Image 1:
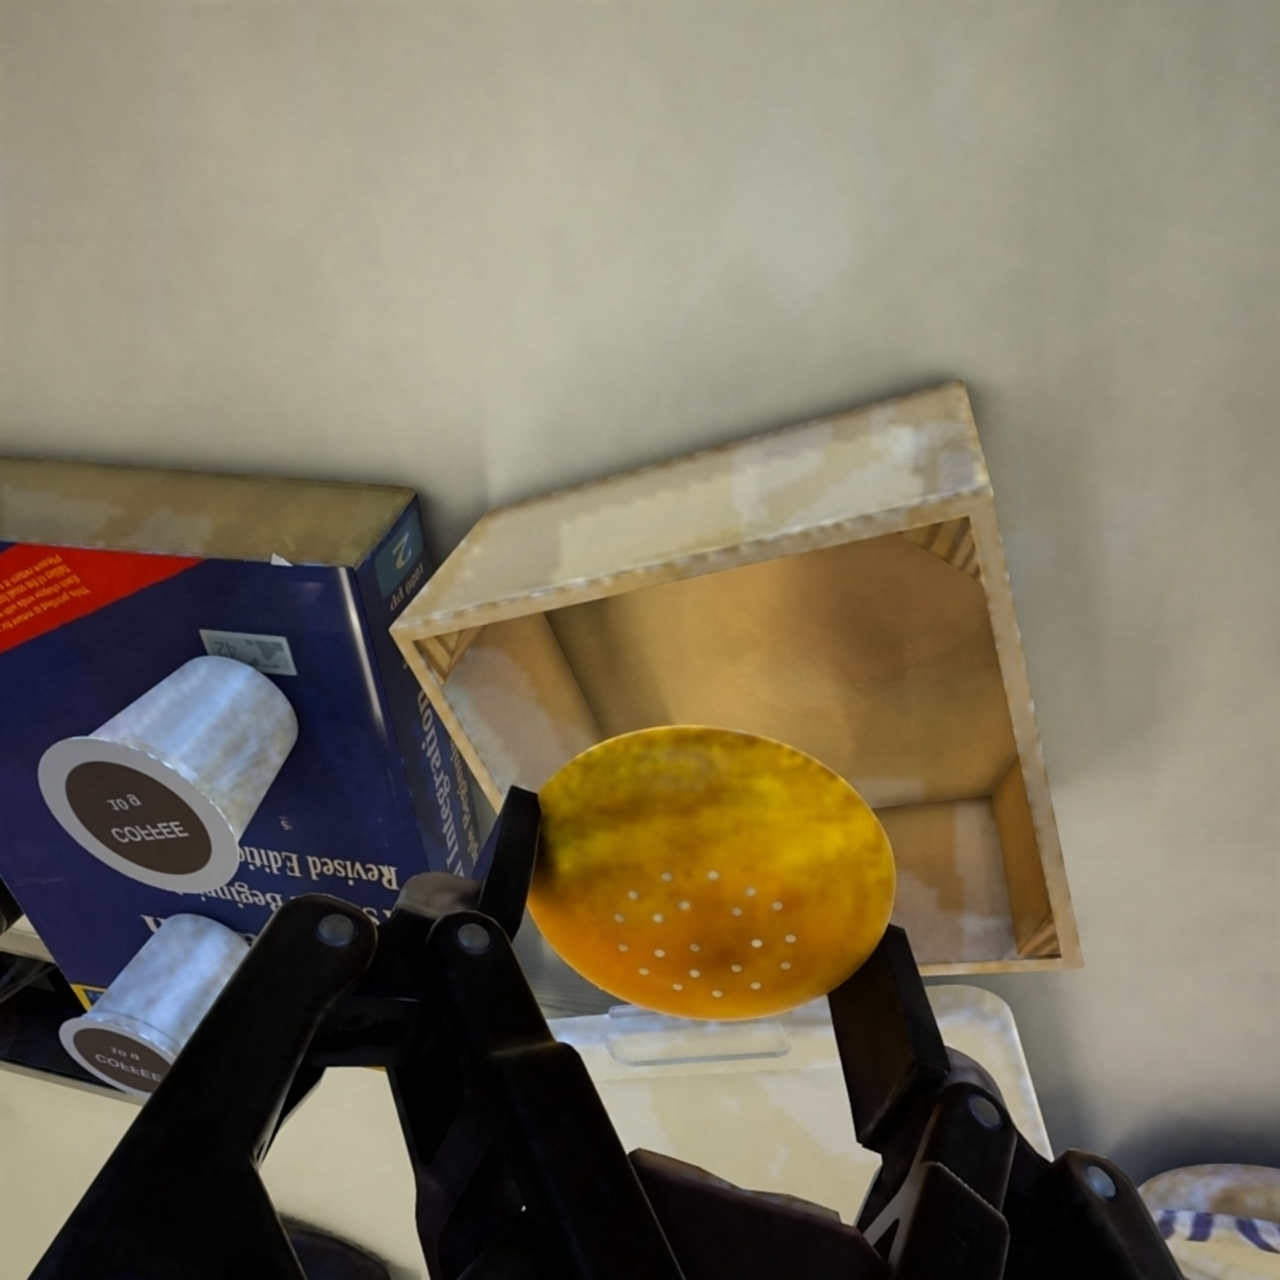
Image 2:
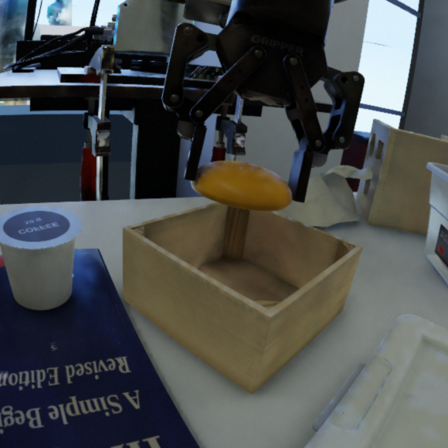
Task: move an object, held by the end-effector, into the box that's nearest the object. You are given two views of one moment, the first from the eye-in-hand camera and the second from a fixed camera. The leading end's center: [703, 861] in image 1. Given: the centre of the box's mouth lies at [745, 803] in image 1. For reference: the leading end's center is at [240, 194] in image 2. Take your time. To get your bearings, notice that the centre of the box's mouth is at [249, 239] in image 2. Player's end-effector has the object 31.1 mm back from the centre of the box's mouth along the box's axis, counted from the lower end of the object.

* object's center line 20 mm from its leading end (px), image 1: [695, 943]
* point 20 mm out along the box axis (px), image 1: [734, 866]
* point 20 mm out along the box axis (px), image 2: [253, 214]
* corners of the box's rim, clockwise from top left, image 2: [130, 229], [237, 198], [356, 246], [270, 311]
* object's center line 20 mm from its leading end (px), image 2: [246, 167]
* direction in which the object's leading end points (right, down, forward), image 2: [-0.20, 0.94, 0.28]
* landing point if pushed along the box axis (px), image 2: [234, 233]
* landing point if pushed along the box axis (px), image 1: [725, 761]

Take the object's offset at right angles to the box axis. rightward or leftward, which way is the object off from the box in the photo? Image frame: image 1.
leftward

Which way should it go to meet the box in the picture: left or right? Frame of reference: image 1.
Right

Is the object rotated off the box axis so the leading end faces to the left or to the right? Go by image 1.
left

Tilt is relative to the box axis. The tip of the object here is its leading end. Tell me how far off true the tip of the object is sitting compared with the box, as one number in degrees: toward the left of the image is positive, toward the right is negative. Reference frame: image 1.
5°

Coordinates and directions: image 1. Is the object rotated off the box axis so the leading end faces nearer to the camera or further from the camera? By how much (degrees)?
further, 1°

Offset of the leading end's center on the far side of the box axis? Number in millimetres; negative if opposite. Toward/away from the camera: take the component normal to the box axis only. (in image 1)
-11.7

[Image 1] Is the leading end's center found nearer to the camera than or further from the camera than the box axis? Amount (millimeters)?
nearer, 11.7 mm
